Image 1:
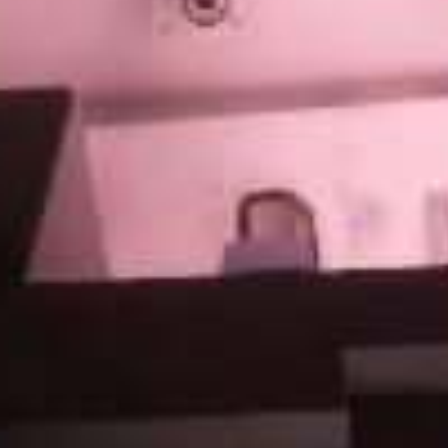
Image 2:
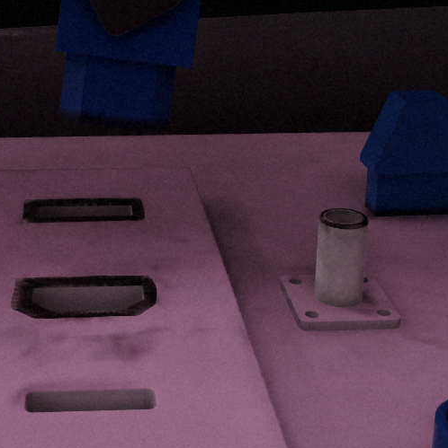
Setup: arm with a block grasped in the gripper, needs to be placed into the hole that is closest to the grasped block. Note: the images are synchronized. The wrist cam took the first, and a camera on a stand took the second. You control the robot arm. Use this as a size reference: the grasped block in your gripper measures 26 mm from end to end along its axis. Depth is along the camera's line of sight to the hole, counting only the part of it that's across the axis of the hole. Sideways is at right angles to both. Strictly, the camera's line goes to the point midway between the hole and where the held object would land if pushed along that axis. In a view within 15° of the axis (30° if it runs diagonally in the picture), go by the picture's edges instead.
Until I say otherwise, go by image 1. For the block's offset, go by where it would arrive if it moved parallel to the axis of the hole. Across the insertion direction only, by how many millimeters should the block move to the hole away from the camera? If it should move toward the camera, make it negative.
+6 mm

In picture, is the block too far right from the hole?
No

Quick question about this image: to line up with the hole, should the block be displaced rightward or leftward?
It should be displaced rightward.

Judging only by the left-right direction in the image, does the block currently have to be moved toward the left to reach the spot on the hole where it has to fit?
No

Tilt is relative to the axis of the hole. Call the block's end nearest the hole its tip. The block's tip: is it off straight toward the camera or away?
Away, by 10.0°.

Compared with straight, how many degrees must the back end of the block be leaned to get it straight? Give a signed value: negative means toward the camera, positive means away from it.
+10.0°

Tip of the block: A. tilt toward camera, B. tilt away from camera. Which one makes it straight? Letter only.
A

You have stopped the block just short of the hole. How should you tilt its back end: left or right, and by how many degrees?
Right, 3.9°

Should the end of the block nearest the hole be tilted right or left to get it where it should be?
left

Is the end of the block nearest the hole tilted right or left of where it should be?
right
